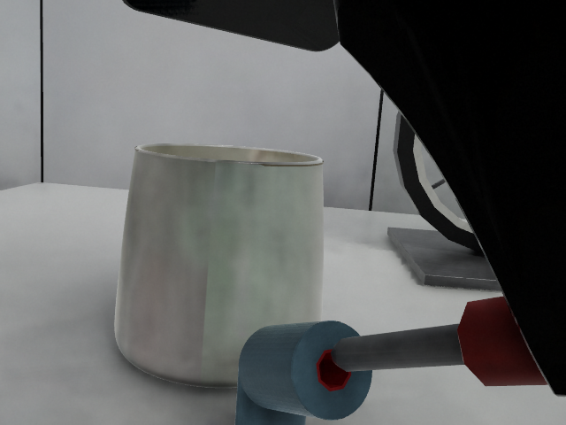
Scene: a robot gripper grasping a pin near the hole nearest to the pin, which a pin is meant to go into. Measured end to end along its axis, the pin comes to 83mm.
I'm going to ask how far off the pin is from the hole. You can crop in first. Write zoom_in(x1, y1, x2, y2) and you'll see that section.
zoom_in(270, 275, 420, 425)
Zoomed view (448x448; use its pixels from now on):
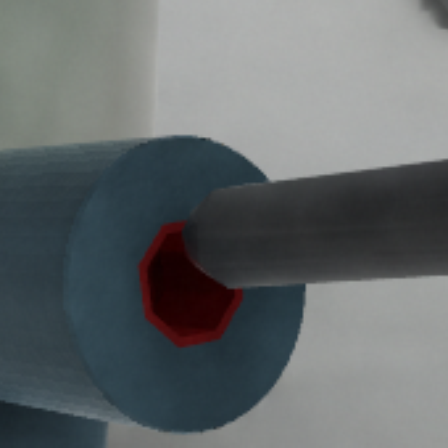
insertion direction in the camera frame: [-0.48, 0.21, 0.86]
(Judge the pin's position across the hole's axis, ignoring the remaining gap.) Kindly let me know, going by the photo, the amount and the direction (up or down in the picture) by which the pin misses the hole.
Up, 4 mm
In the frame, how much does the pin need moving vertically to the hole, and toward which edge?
4 mm, toward the bottom edge
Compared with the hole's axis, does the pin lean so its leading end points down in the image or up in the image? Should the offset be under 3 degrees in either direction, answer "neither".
down
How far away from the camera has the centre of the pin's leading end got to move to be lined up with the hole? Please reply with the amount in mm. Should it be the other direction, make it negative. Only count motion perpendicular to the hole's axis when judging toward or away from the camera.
+1
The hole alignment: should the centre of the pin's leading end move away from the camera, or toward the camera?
away
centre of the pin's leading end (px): (203, 239)
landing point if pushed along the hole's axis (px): (177, 238)
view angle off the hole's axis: 33 degrees
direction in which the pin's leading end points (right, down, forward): [-0.58, 0.25, 0.77]
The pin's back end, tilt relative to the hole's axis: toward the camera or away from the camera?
away
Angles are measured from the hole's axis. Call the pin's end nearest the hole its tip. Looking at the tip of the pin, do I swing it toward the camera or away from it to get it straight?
Away
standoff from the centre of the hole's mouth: 4 mm
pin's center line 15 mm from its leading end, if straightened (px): (310, 240)
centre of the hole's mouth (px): (191, 281)
